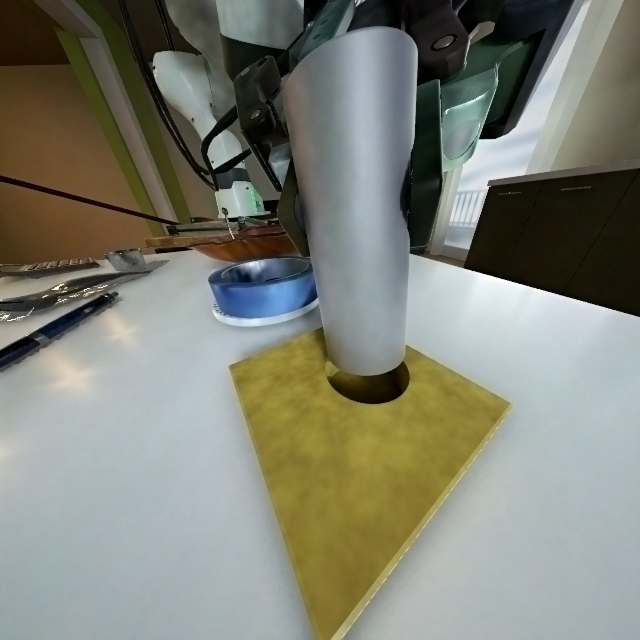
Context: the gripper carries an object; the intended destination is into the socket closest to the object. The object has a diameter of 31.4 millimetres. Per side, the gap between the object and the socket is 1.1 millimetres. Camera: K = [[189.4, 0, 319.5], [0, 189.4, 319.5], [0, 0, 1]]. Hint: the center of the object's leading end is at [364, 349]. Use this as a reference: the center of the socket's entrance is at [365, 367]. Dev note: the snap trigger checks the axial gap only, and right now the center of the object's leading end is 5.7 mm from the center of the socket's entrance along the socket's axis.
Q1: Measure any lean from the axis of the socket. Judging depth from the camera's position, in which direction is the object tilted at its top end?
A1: Away from the camera's position

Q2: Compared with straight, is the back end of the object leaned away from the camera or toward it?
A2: Away from the camera

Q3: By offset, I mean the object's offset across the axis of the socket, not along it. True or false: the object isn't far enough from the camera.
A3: False

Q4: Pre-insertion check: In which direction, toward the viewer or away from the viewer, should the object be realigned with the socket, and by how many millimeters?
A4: Toward the viewer, 5 mm

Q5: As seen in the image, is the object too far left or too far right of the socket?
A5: Too far left

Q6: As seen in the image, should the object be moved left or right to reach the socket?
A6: Right

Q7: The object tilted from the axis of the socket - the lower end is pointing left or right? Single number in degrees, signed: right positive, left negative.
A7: 6

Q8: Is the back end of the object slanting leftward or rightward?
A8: It slants leftward.

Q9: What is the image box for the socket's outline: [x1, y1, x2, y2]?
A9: [325, 343, 409, 403]

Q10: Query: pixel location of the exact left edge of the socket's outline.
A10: [325, 362]

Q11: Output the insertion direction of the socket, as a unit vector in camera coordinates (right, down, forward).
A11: [0.07, 0.86, 0.51]

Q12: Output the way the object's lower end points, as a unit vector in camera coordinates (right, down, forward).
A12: [0.16, 0.88, 0.44]

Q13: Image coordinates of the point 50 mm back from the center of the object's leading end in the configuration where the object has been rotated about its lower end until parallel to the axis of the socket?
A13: [373, 214]

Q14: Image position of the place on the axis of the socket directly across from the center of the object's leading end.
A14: [366, 357]

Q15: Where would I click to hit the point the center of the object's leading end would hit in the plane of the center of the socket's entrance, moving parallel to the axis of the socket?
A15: [363, 359]
